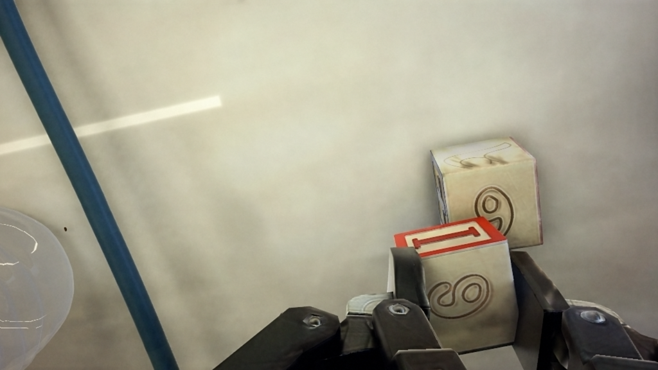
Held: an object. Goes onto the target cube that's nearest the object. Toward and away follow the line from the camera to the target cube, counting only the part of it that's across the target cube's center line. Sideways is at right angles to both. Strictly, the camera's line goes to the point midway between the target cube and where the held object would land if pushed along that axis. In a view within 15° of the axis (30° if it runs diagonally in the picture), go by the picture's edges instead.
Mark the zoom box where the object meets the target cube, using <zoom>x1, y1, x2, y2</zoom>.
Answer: <zoom>310, 30, 650, 370</zoom>
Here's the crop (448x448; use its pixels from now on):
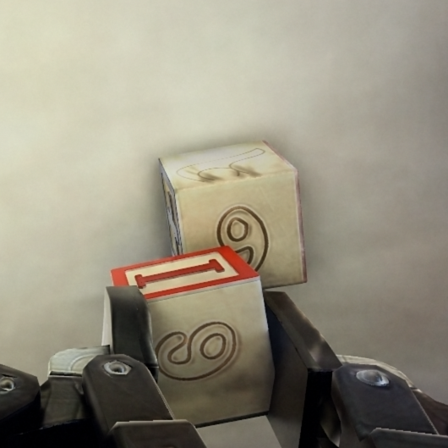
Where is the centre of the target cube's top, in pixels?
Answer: (241, 237)
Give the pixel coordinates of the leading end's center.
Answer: (179, 315)
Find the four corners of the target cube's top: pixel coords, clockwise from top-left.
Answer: (173, 189), (299, 168), (308, 284), (187, 302)
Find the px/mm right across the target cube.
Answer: 4.1
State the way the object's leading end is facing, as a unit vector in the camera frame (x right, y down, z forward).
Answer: [0.04, -0.16, 0.99]
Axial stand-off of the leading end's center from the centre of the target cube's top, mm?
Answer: 6 mm
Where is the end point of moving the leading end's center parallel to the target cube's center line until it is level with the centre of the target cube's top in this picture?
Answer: (175, 305)
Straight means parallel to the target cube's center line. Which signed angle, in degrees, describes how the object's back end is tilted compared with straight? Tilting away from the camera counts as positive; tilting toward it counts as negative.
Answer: -7°
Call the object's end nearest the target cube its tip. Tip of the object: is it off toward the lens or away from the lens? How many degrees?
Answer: Away from the lens, 7°
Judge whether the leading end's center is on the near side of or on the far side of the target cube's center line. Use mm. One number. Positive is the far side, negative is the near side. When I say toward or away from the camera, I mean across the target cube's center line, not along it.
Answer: 9
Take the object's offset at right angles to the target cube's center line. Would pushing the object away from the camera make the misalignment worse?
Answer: Yes
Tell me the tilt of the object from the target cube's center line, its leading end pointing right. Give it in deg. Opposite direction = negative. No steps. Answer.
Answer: -4
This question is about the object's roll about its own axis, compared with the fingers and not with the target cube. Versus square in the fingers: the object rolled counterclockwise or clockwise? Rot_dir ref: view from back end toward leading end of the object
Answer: counterclockwise
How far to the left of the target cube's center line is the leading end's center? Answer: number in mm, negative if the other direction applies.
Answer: 22
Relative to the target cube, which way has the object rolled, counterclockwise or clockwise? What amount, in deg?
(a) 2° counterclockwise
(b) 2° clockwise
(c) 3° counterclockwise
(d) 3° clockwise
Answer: a
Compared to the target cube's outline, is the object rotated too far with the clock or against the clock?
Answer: against
